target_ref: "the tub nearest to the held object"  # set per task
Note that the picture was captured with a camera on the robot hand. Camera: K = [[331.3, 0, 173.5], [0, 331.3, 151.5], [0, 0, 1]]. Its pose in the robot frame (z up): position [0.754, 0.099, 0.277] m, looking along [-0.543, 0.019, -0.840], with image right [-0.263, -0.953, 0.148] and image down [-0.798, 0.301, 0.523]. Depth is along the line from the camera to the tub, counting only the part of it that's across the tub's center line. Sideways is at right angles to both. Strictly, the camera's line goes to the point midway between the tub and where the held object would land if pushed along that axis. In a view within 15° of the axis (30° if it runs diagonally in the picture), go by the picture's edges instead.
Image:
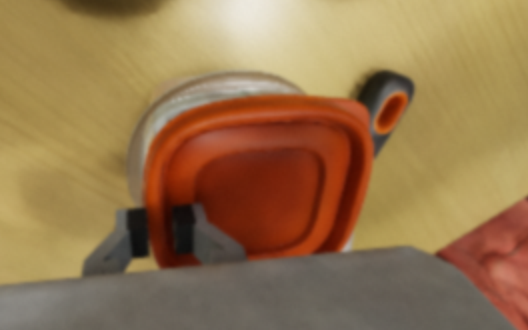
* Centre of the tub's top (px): (231, 179)
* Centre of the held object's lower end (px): (255, 195)
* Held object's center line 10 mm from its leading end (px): (262, 207)
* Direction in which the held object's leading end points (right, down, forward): [-0.11, -0.48, 0.87]
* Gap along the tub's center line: 25.6 mm
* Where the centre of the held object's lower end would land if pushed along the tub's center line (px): (240, 168)
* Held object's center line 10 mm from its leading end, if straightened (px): (262, 207)

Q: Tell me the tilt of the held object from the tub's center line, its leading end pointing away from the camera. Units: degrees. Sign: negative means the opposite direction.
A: +4

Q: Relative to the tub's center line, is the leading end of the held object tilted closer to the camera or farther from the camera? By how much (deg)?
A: Farther, 4°

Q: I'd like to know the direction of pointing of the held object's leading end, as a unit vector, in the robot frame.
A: [-0.06, -0.02, -1.00]

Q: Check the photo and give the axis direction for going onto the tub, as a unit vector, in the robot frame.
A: [0.00, 0.00, -1.00]

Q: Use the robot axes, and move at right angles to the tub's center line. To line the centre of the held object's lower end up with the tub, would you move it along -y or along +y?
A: +y

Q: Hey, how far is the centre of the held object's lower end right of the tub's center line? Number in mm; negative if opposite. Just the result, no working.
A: +7.8

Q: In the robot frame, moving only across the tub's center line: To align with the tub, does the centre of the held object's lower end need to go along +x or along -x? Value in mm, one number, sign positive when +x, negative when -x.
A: -6.7

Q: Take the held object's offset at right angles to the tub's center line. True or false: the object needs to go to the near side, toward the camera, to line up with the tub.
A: False

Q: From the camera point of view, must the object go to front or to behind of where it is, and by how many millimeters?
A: To behind, 5.2 mm
